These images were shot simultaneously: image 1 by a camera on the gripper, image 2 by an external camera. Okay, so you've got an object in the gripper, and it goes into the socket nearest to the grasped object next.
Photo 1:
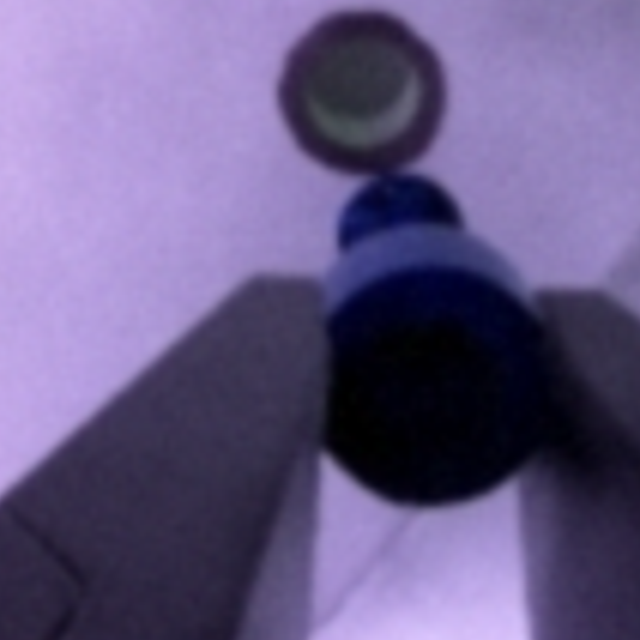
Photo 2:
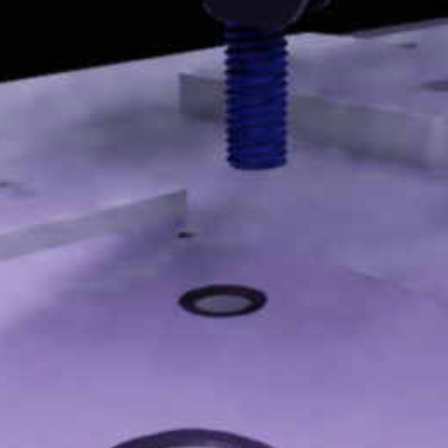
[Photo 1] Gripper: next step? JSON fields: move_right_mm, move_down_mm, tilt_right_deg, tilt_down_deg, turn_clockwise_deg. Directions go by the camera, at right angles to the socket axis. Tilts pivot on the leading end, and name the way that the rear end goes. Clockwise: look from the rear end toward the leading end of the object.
{"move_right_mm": -1.6, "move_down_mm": -4.5, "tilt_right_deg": 0, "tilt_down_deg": 1, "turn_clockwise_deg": 0}
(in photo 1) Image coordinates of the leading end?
[400, 231]
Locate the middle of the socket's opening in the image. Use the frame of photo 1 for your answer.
[362, 94]
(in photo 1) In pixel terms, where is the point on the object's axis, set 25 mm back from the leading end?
[427, 367]
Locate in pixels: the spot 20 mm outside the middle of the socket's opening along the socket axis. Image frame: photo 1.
[376, 163]
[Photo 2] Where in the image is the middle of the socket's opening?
[222, 300]
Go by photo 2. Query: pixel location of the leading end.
[256, 162]
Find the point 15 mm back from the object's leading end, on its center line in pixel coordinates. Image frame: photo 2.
[255, 49]
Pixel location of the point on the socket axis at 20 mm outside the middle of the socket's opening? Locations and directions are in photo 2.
[221, 167]
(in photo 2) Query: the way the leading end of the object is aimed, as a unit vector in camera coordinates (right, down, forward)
[0.09, 0.89, 0.45]
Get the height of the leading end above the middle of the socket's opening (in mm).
20 mm
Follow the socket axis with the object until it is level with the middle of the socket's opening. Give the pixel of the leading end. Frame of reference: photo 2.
[255, 299]
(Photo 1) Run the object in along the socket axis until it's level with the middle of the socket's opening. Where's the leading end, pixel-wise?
[383, 151]
